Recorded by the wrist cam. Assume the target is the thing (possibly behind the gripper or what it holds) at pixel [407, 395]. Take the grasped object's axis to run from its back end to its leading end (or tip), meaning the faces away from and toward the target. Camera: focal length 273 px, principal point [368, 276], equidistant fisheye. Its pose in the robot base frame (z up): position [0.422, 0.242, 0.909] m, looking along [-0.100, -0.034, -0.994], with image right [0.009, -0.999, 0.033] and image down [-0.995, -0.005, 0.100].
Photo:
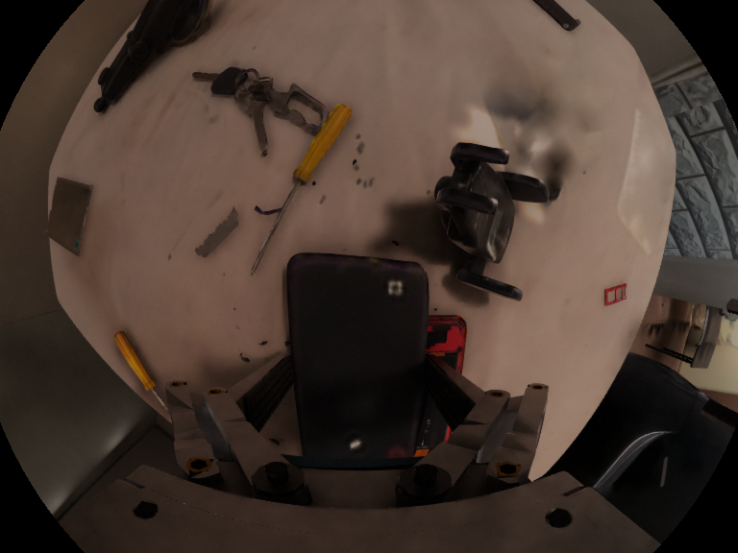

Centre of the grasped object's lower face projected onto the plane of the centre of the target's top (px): [357, 381]

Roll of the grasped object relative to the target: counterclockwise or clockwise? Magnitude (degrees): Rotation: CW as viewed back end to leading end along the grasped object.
Clockwise, 1°

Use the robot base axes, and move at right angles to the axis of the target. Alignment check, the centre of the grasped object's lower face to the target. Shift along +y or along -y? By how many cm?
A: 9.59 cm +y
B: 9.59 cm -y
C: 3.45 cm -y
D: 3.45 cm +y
C
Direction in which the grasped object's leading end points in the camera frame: [-0.02, -0.10, 0.99]
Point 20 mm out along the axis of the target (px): [412, 410]
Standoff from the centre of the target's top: 1.05 cm

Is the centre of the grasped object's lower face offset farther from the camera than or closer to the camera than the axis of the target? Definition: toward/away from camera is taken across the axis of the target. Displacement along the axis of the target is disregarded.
Closer

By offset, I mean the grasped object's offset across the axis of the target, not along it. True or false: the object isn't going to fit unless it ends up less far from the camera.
False
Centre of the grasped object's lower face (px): [357, 389]

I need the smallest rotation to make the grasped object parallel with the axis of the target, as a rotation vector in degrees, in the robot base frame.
[1, 0, 0]

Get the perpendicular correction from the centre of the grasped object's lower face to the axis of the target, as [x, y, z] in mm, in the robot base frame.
[-11.9, -34.5, 0.0]

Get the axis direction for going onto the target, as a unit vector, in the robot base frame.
[0.00, 0.00, -1.00]
